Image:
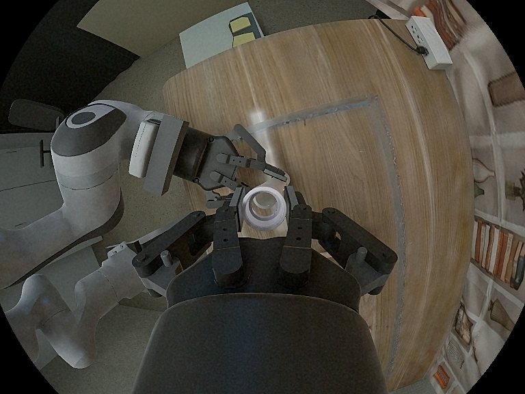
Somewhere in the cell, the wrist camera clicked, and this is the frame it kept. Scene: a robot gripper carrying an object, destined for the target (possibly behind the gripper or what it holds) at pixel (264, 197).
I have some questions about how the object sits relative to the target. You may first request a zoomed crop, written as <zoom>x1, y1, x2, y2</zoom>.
<zoom>200, 150, 300, 250</zoom>
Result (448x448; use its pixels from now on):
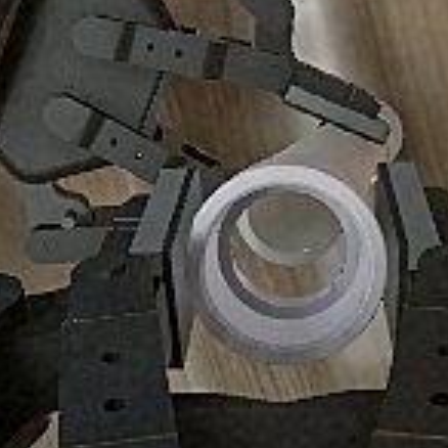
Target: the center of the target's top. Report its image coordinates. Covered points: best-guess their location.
[288, 212]
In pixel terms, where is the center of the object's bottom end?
[291, 234]
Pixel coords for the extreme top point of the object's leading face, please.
[291, 155]
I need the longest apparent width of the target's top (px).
111 px
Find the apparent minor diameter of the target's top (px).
105 px
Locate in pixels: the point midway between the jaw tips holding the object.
[288, 224]
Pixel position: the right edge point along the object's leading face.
[370, 235]
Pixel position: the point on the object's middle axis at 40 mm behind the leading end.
[286, 263]
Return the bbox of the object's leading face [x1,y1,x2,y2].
[212, 155, 370, 311]
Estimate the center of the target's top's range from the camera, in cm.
21.2 cm
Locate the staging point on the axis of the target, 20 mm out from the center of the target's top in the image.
[272, 228]
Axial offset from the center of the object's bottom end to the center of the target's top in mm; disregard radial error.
Can't tell exactly when looking along the axis: probably 18 to 40 mm. A look from the side would settle it.
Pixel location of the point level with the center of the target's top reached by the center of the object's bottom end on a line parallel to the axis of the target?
[309, 213]
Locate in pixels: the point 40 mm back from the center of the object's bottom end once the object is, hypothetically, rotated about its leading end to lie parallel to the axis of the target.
[249, 282]
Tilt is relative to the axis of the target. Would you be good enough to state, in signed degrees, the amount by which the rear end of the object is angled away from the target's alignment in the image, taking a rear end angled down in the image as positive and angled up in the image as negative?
-5°
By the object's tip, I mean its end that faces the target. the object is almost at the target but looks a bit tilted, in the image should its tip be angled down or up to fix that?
its tip should be angled up.
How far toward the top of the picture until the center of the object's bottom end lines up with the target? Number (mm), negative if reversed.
0.2
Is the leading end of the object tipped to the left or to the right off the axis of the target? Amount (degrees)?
left, 9 deg
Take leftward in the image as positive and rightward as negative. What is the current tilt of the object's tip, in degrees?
9°
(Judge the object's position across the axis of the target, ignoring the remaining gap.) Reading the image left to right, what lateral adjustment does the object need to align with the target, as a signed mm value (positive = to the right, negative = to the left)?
-5.1 mm
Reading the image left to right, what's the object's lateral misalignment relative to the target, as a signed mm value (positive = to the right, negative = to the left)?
+5.1 mm
